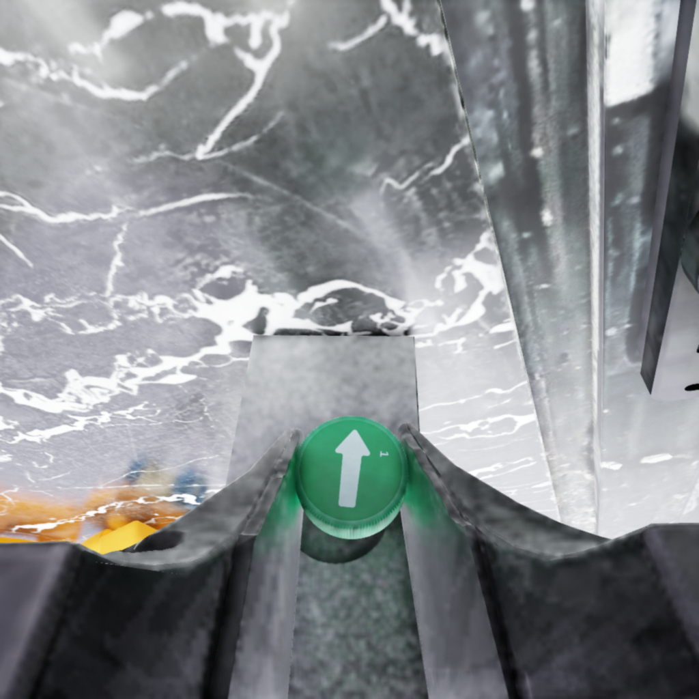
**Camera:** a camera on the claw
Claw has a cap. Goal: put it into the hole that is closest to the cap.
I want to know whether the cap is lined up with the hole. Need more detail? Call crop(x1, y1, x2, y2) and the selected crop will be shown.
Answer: crop(210, 370, 470, 630)
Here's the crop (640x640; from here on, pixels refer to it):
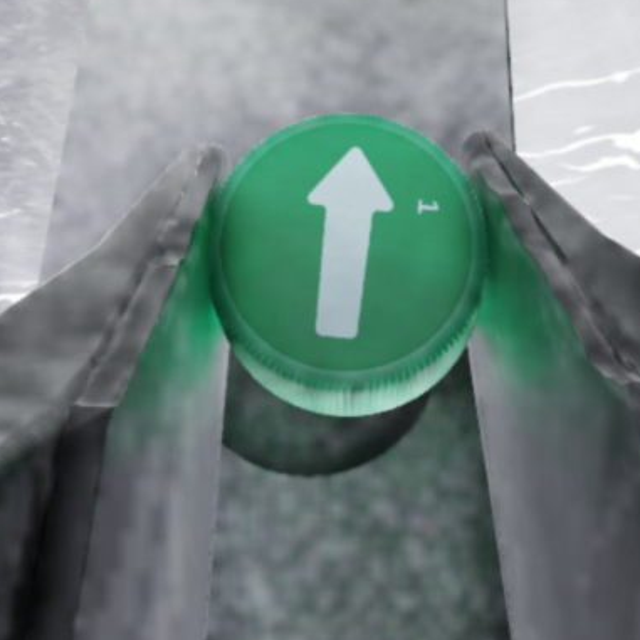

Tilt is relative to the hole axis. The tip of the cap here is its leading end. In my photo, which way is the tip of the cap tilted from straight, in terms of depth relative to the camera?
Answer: Away from the camera

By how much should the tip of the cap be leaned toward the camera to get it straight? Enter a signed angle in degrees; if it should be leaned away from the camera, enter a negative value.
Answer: 5°

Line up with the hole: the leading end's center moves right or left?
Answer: left

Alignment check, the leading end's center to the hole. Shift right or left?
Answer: left

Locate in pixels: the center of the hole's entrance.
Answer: (311, 338)

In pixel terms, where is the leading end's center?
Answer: (348, 275)

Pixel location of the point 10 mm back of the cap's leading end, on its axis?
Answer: (346, 249)

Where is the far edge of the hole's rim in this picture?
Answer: (299, 216)

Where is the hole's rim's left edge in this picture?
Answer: (181, 353)

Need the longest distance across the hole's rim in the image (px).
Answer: 263 px

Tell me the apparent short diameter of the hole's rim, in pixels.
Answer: 256 px

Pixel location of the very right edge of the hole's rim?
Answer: (440, 322)

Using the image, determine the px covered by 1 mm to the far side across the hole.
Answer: 8.0

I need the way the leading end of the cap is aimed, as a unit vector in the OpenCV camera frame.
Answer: [0.02, 0.51, 0.86]

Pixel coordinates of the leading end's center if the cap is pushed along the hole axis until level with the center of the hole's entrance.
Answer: (351, 333)
